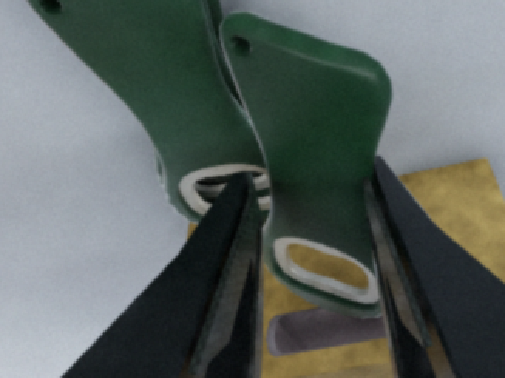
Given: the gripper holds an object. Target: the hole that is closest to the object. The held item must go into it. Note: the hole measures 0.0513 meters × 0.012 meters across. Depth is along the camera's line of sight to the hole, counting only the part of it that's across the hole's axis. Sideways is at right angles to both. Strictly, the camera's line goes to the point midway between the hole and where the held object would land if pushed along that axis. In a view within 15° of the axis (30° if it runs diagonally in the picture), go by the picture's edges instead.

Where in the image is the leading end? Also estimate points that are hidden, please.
(331, 305)
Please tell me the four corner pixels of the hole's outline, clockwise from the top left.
(274, 317), (418, 290), (427, 327), (274, 355)
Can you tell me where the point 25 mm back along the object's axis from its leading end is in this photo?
(326, 264)
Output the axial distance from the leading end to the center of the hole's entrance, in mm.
8.1
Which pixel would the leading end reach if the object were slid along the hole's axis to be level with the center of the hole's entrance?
(337, 314)
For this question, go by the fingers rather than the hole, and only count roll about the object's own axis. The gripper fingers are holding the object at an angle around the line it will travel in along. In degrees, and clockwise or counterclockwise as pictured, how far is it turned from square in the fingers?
25 degrees, clockwise
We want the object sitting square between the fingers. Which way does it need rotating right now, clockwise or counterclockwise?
It needs rotating counterclockwise, by 25°.
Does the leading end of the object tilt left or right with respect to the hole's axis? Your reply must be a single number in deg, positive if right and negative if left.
-11
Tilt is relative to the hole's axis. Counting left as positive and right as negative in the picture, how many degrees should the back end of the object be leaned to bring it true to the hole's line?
11°
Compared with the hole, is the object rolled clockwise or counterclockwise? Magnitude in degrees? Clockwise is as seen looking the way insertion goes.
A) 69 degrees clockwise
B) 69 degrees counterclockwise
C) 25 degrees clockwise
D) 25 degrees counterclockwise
C
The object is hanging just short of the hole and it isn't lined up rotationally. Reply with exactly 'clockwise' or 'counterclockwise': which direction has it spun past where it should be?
clockwise
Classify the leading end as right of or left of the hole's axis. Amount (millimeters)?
1.7 mm left
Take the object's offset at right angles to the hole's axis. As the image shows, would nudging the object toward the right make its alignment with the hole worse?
No
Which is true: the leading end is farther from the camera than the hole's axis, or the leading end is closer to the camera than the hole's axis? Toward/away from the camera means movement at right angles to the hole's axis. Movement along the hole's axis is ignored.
Farther
